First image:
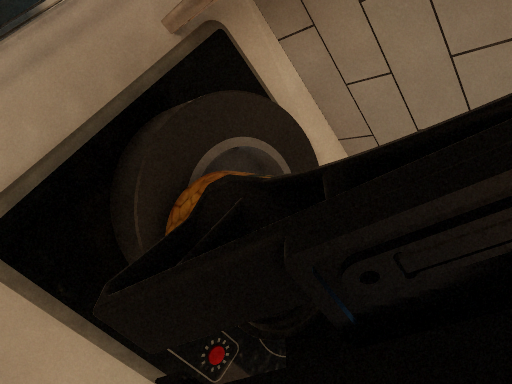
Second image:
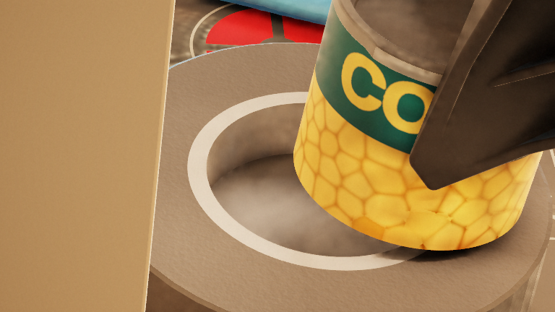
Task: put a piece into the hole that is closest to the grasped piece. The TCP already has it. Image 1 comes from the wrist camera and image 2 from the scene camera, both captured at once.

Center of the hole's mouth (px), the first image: [247, 204]
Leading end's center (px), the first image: [223, 231]
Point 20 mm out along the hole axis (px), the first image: [269, 206]
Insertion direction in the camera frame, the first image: [-0.60, -0.03, 0.80]
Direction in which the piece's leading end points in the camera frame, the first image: [-0.58, -0.11, 0.81]
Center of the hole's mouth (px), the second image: [325, 176]
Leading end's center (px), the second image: [408, 175]
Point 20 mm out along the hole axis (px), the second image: [335, 119]
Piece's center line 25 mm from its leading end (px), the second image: [429, 101]
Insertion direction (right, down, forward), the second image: [-0.11, 0.77, 0.63]
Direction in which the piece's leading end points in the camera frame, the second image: [-0.18, 0.79, 0.58]
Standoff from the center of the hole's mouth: 4 mm
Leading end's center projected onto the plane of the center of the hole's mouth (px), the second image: [406, 187]
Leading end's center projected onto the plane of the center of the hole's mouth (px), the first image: [219, 230]

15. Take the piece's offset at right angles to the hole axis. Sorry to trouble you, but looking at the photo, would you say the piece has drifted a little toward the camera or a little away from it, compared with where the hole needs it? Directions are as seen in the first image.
toward

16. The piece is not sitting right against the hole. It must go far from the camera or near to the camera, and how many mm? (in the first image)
Far from the camera, by 15 mm.

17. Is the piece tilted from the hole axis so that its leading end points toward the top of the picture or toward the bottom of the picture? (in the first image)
Up

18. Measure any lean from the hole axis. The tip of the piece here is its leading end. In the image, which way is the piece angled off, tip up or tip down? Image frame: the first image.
Tip up
